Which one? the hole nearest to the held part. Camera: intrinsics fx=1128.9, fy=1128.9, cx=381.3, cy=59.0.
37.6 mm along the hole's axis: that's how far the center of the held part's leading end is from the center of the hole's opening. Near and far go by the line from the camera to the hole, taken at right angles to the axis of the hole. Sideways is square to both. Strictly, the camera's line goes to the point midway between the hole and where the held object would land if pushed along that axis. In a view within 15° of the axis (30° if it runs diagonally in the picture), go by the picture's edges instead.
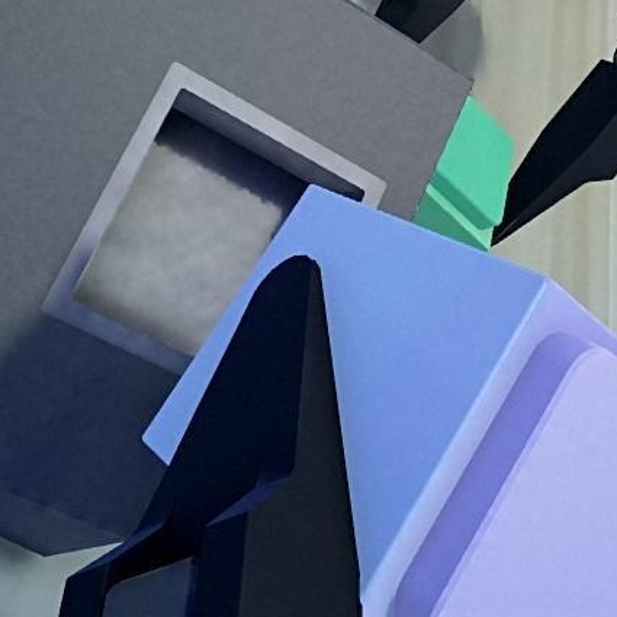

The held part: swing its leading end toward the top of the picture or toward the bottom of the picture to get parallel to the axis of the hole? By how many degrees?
down, 7°

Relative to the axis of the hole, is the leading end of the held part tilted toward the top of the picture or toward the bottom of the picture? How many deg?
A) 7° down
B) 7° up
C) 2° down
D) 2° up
B

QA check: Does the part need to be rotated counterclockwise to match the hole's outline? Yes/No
Yes

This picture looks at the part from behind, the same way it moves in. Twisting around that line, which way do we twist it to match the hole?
Counterclockwise.

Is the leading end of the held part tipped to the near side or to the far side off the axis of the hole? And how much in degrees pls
near side, 12°

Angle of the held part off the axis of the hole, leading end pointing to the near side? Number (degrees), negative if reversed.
12

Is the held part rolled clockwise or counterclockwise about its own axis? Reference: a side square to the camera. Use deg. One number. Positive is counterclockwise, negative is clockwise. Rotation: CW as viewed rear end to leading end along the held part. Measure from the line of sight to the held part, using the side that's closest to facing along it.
-1

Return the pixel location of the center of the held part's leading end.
x=325, y=372

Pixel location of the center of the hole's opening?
x=226, y=242

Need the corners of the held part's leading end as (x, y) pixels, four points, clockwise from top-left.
x=310, y=181, x=478, y=316, x=339, y=550, x=139, y=438

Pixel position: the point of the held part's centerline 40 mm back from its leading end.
x=574, y=533

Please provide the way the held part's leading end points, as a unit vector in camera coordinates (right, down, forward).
[-0.56, -0.11, 0.82]

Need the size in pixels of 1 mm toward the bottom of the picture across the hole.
7.1

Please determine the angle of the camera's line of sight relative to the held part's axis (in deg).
38°

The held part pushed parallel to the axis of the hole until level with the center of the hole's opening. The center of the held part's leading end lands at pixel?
x=220, y=327
